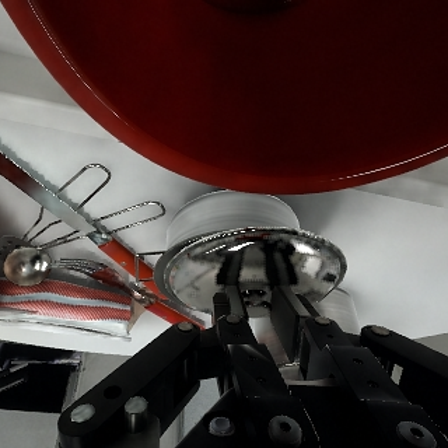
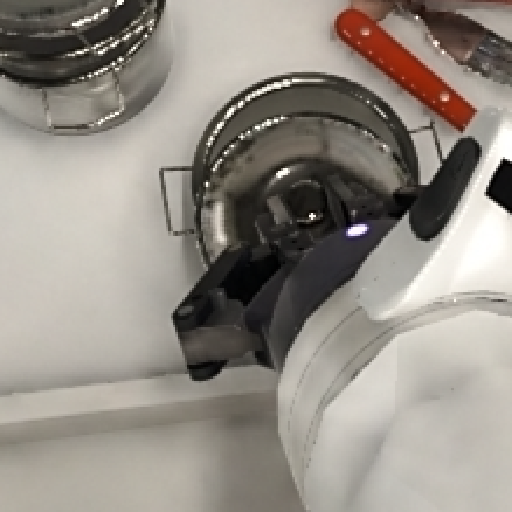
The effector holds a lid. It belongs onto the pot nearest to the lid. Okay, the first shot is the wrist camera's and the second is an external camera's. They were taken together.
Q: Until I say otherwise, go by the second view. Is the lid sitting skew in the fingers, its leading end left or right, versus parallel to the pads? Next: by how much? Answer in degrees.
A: 0°
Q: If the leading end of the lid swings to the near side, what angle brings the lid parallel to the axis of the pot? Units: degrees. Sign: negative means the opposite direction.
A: -1
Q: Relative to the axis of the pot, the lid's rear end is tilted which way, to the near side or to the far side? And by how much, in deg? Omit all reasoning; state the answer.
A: Far side, 1°
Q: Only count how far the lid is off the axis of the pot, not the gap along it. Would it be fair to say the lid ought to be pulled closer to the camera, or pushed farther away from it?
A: pushed
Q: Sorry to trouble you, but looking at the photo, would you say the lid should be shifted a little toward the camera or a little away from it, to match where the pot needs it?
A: away
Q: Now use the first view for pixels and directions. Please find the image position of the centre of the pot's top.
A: x=234, y=282
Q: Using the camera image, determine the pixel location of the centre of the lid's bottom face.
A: x=251, y=279
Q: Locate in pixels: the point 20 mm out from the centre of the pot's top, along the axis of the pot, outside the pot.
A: x=235, y=312
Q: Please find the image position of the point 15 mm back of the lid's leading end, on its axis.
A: x=253, y=304
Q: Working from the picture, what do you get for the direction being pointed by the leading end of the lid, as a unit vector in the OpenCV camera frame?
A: [0.03, -0.83, 0.56]
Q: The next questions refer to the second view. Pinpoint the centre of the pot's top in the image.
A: x=306, y=175
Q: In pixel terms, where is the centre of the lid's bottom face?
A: x=307, y=215
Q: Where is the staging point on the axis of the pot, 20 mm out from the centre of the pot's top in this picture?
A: x=305, y=158
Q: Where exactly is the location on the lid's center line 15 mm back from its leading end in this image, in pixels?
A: x=306, y=203
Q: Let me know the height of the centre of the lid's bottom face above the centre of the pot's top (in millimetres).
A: 9.2 mm
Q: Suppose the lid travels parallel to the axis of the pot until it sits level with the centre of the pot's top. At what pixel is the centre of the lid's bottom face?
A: x=307, y=222
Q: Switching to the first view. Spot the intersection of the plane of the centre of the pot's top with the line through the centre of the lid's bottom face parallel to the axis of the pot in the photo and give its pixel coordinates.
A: x=249, y=264
